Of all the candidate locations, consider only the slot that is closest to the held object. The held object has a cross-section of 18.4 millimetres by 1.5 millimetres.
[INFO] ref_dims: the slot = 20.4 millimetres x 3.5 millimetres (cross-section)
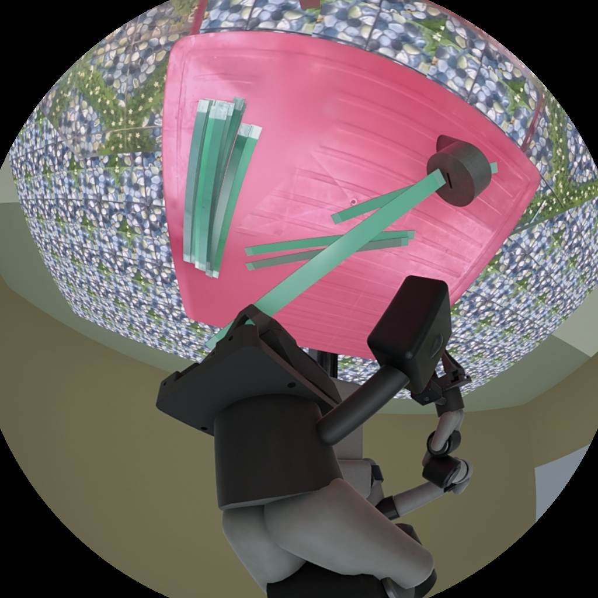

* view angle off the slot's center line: 43 degrees
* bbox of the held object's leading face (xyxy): [437, 168, 445, 183]
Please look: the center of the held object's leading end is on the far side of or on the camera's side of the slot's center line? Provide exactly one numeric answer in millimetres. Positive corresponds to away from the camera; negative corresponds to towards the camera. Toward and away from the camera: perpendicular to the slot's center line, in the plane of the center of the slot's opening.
-2.6
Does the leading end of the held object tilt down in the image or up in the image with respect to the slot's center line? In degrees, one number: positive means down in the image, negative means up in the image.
0
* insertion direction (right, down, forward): [0.79, -0.61, -0.03]
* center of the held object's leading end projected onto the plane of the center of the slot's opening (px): x=445, y=173
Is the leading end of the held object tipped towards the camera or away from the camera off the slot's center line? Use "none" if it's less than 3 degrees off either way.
none
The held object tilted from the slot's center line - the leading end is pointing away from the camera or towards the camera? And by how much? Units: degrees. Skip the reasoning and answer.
away, 1 degree
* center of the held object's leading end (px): x=441, y=175
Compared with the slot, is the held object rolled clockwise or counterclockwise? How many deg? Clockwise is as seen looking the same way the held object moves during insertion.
counterclockwise, 16 degrees
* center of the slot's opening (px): x=449, y=180
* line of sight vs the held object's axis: 43 degrees
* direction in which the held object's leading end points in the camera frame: [0.79, -0.61, -0.01]
